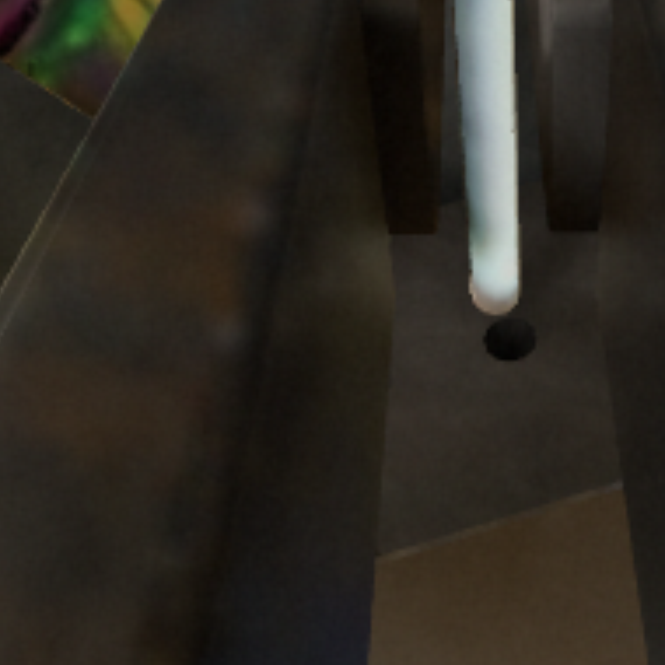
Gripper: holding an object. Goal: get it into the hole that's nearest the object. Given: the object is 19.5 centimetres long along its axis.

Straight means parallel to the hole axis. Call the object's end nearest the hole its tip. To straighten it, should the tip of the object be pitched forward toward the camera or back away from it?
The tip should be pitched forward toward the camera.
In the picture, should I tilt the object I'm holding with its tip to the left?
No
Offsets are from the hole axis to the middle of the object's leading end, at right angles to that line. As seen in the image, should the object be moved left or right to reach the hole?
Right
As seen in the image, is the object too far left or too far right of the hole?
Too far left
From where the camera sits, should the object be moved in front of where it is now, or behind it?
in front
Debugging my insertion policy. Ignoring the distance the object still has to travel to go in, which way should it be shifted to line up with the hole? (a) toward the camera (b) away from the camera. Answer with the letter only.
a
